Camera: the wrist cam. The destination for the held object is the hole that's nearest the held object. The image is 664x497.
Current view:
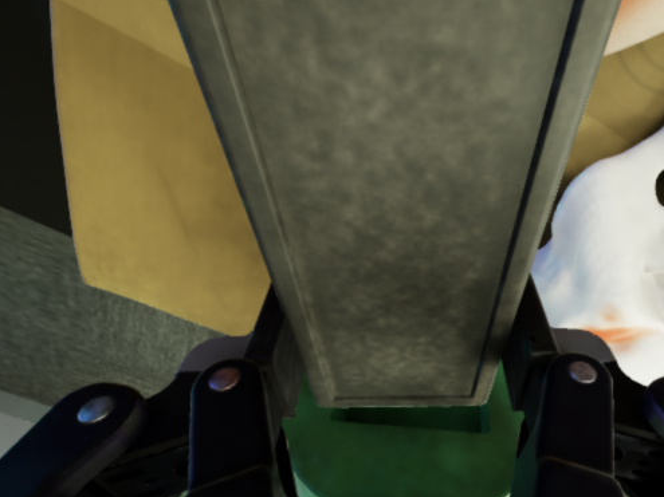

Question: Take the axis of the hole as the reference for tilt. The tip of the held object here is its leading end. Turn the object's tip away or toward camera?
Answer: toward
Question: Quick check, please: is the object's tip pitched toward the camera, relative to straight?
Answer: No
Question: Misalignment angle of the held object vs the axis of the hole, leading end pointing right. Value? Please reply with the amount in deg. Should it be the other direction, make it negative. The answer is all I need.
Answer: 0
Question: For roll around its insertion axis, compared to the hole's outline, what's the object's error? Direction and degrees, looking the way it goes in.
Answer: Counterclockwise 6°
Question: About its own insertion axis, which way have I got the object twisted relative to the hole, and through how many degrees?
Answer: Counterclockwise, through 6 degrees.
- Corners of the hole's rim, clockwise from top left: (349, 356), (486, 366), (490, 433), (328, 420)
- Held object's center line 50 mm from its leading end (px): (401, 257)
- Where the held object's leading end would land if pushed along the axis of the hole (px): (402, 406)
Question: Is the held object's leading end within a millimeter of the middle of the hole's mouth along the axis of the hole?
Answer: No
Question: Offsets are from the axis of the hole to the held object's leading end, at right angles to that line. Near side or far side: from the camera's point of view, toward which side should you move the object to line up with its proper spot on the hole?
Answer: Far side
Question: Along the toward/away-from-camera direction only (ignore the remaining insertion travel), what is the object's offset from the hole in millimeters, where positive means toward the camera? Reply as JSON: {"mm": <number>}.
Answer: {"mm": 6.9}
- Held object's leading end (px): (402, 370)
